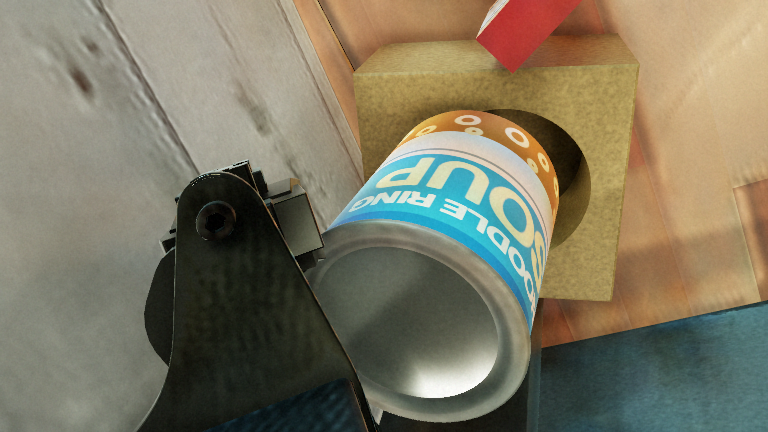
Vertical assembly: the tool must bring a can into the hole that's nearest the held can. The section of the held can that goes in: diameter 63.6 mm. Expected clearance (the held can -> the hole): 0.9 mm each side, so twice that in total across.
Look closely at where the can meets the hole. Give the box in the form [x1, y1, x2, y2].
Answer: [300, 0, 730, 430]
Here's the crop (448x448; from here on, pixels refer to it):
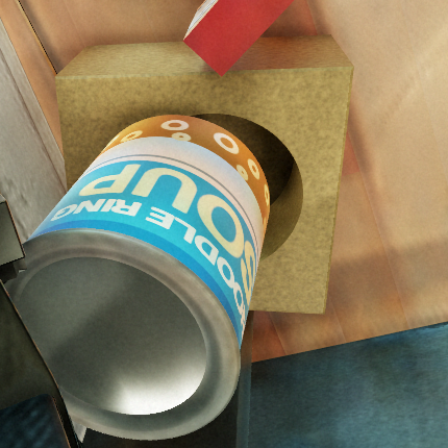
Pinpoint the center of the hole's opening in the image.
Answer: [210, 198]
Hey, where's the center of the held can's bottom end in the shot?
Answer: [177, 199]
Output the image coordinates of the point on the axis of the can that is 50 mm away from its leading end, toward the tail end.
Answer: [139, 277]
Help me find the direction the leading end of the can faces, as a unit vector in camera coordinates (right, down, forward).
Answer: [0.35, -0.49, 0.80]
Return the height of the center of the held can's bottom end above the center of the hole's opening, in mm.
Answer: 10 mm
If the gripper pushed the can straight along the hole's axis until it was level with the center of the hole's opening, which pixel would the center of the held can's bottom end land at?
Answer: [180, 187]
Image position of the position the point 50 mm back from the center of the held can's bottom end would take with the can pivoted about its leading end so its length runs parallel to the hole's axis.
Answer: [163, 274]
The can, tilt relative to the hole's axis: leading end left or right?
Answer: Right
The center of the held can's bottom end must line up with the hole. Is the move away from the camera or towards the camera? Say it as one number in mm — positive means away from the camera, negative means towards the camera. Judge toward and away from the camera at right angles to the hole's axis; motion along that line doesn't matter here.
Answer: 3
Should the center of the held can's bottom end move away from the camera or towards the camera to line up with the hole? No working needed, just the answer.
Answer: Away
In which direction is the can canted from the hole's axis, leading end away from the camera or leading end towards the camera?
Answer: Towards
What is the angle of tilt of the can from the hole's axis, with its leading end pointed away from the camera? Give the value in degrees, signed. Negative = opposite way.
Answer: -3
